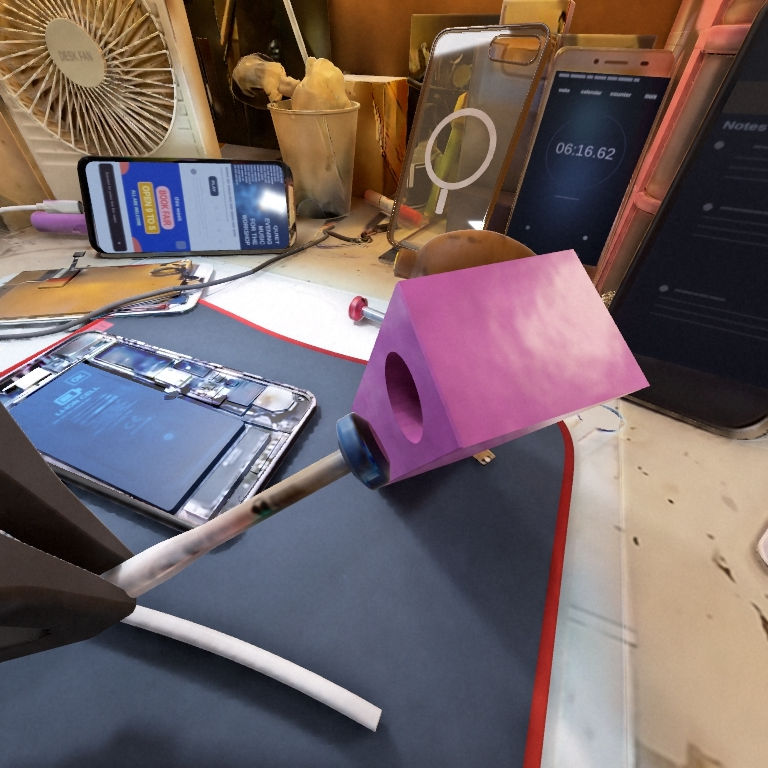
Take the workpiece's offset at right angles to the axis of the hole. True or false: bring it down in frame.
False
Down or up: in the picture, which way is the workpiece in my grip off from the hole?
down
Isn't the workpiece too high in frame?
No
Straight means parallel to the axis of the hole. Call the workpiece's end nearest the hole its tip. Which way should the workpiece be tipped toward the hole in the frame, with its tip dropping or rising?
dropping
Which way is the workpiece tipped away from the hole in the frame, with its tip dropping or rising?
rising
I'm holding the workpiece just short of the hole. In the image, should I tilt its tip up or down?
Down
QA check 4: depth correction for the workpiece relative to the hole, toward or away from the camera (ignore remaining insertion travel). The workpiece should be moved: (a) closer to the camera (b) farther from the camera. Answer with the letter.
a
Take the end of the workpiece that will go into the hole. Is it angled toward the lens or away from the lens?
Toward the lens
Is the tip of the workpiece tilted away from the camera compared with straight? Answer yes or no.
no
